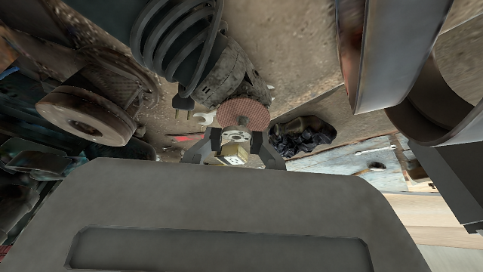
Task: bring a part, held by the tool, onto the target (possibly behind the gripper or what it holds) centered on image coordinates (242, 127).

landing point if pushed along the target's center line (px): (238, 121)
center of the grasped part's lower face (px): (236, 132)
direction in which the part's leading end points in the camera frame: [0.06, -0.92, 0.39]
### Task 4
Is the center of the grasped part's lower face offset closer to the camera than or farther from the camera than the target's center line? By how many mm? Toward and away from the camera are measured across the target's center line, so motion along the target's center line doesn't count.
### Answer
closer, 9.8 mm
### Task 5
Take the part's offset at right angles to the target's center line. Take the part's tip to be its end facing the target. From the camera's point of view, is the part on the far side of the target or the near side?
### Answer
The near side
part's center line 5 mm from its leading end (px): (236, 136)
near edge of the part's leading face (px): (237, 125)
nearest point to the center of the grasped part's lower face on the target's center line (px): (240, 138)
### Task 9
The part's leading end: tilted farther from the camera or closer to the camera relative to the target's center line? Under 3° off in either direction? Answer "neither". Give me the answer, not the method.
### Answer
closer
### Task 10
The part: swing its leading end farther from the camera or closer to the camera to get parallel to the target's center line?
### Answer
farther
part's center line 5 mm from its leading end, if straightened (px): (236, 136)
